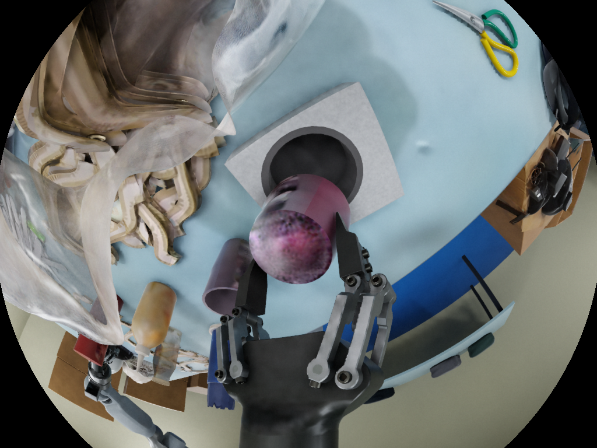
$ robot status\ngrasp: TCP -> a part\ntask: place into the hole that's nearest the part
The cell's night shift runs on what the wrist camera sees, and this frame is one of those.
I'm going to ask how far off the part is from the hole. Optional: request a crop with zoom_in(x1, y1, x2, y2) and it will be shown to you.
zoom_in(210, 90, 410, 290)
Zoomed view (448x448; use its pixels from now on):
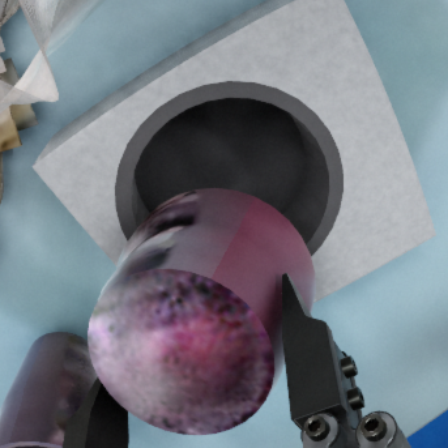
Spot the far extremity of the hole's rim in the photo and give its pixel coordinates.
(254, 277)
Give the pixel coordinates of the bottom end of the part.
(217, 284)
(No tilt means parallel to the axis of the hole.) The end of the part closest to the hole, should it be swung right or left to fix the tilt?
It should be swung left.
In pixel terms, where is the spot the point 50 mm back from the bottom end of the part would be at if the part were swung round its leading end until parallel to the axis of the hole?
(235, 366)
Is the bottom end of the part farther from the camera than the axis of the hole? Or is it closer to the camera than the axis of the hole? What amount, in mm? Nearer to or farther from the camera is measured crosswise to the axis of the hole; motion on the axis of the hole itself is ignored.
farther, 29.4 mm
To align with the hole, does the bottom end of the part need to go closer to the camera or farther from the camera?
closer
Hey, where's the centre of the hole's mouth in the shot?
(233, 197)
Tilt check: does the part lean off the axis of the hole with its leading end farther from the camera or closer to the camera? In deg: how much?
farther, 15.5 degrees
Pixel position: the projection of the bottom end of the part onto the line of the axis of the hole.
(239, 213)
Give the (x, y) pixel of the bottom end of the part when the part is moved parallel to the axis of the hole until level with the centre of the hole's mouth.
(213, 264)
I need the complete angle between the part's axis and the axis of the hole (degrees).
21.9 degrees
